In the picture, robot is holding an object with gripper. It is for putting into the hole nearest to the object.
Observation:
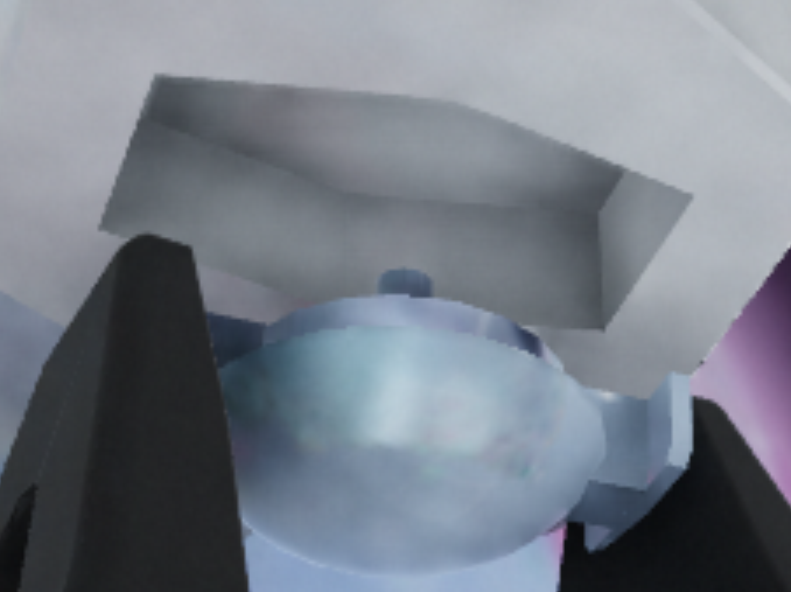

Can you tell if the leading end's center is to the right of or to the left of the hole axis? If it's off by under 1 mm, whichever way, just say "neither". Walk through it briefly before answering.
Leading end at (404, 284), hole at (396, 212)
Gap along the axis ≈ 4.4 mm
Pushed straight in, it lands at (405, 228)
Its miss has a component of 9.6 px to the right
Scale that way ≈ 16.02 px/mm
Offset = 9.6 / 16.02 = 0.6 mm
Answer: neither
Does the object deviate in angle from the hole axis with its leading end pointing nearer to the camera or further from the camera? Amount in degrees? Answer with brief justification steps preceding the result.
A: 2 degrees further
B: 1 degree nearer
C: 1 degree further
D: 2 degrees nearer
If it were straight, the object would be seen about 54° from end-on
It's seen about 56° from end-on
Its tail end leans 56 - 54 = 2° further from the camera, so its leading end points nearer to the camera
Answer: D
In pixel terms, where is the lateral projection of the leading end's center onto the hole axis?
(395, 268)
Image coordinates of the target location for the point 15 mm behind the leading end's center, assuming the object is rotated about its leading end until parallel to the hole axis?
(401, 491)
